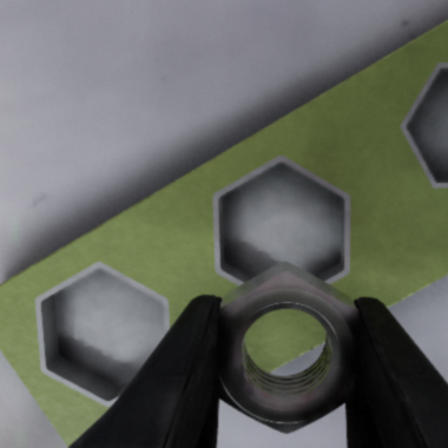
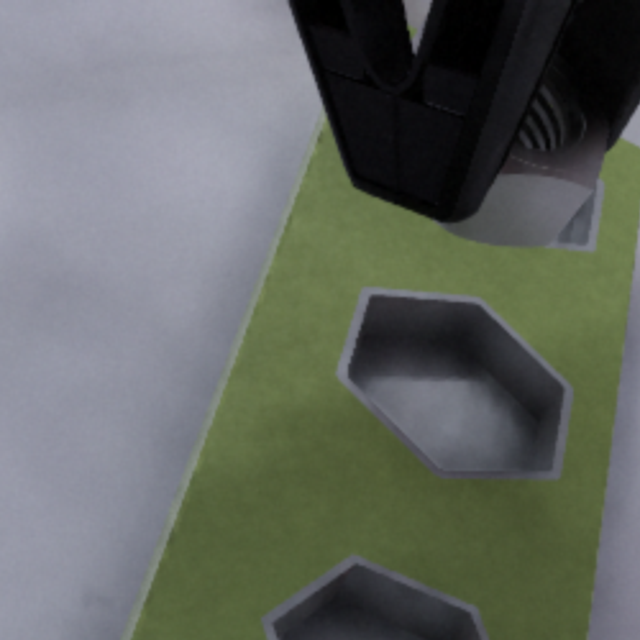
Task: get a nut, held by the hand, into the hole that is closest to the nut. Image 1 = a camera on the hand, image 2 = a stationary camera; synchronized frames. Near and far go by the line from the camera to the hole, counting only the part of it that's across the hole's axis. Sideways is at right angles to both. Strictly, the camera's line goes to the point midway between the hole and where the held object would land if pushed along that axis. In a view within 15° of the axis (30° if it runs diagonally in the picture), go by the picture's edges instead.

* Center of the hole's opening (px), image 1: (282, 234)
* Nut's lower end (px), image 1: (285, 333)
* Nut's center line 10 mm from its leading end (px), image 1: (286, 351)
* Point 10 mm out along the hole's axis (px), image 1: (281, 243)
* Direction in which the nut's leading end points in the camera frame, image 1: [-0.01, -0.07, 1.00]
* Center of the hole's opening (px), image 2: (460, 382)
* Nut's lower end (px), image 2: (465, 167)
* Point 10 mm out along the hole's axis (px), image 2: (496, 328)
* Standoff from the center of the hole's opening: 23.9 mm
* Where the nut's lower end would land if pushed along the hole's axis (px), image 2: (382, 309)
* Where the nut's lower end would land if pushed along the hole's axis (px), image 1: (284, 293)
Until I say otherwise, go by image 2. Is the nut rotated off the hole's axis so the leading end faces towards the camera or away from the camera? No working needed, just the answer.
Away
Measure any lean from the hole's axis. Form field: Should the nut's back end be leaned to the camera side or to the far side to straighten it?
The back end should be leaned 2° to the far side.
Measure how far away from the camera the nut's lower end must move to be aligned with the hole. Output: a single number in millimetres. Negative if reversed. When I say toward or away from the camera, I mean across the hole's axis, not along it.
-3.7
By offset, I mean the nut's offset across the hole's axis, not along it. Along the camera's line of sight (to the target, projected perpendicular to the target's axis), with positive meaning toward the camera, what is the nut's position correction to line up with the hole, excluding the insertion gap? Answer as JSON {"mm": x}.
{"mm": 3.7}
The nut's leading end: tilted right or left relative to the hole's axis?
Left
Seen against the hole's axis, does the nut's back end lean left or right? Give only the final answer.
Right
